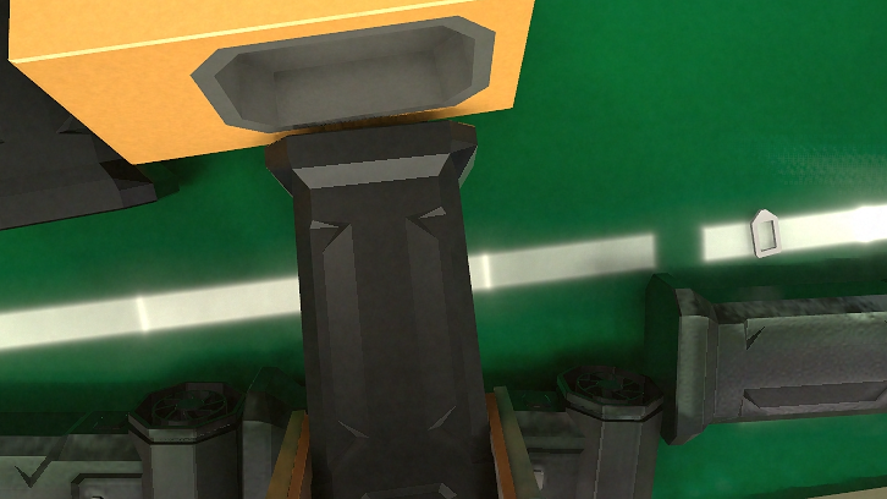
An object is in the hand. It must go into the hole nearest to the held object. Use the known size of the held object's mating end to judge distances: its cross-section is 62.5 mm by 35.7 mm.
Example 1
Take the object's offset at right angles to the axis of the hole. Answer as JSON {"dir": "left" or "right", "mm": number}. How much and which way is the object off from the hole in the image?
{"dir": "right", "mm": 3}
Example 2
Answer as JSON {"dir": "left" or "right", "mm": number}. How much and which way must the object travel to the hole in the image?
{"dir": "left", "mm": 3}
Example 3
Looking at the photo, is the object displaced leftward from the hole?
No
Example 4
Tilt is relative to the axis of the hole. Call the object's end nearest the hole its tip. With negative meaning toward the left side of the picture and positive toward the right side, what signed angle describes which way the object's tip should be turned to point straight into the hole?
-3°
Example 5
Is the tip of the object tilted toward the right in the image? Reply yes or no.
yes
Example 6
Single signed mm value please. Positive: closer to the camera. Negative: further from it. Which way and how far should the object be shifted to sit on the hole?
33
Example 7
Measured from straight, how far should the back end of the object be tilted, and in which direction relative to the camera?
6°, toward the camera
